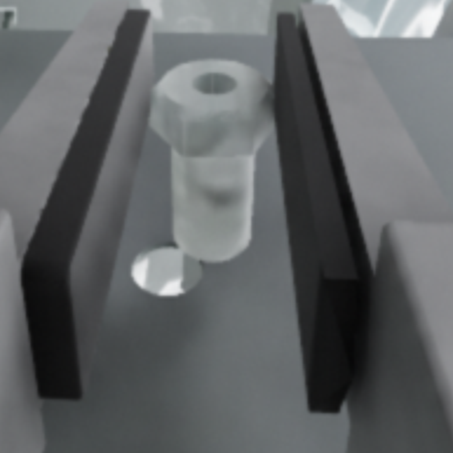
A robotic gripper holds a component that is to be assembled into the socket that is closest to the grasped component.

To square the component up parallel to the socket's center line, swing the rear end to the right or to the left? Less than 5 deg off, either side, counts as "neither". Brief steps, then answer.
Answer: Leading end at (211, 237)
20 mm back along its center line: (213, 117)
If it were straight, that would be at (213, 117)
The difference has a component of 0.7 px to the right
At about 7.75 px/mm, that's 0.7 / 7.75 = 0.1 mm
Its rear end leans asin(0.1 / 20) = 0° that way
So: neither

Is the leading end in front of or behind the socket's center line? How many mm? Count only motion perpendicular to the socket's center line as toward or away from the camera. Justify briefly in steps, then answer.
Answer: Leading end at (211, 237), socket at (167, 268)
Gap along the axis ≈ 11.4 mm
Pushed straight in, it lands at (211, 295)
Its miss has a component of 27.4 px toward the viewer
Scale that way ≈ 4.87 px/mm
Offset = 27.4 / 4.87 = 5.6 mm
So: in front, 5.6 mm

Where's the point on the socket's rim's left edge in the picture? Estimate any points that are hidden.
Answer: (132, 268)

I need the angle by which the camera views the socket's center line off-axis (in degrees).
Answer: 45 deg

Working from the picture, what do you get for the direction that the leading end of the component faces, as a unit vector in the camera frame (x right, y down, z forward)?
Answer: [0.00, 0.89, 0.45]

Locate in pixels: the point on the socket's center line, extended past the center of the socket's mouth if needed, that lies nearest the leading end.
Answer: (166, 211)

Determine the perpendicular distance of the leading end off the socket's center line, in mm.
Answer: 8.7 mm
